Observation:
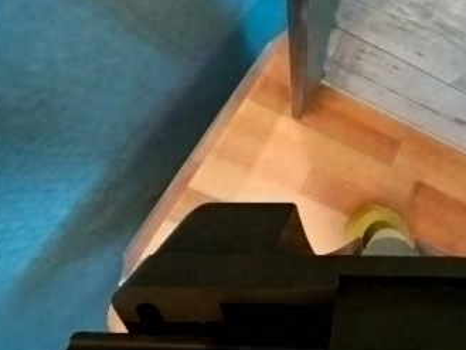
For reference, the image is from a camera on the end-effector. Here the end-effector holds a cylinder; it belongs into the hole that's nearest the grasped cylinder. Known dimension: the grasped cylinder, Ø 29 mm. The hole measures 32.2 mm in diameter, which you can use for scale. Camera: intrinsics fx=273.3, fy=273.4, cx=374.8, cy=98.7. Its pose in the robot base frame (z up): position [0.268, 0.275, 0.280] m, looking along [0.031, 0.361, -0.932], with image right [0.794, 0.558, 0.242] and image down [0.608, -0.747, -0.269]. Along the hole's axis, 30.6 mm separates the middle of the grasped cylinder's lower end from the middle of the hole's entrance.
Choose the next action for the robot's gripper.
Swing the cylinder's back end 16° right and 7° down in the image, pivoting on its leading end. Move the cylinder 3.2 mm right. Then slide it straight in.

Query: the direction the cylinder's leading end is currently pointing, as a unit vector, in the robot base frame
[0.30, 0.06, -0.95]

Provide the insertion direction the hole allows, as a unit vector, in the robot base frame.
[0.00, 0.00, -1.00]

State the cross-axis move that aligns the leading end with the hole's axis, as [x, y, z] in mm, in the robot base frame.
[2.5, 1.9, 0.0]

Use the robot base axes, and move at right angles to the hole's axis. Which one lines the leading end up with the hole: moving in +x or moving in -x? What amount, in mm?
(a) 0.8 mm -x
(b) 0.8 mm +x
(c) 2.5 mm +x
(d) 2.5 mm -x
c
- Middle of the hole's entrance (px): x=381, y=241
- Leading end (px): x=388, y=251
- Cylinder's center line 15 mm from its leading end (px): x=388, y=253
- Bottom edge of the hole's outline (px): x=381, y=263
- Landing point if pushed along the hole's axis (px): x=377, y=241
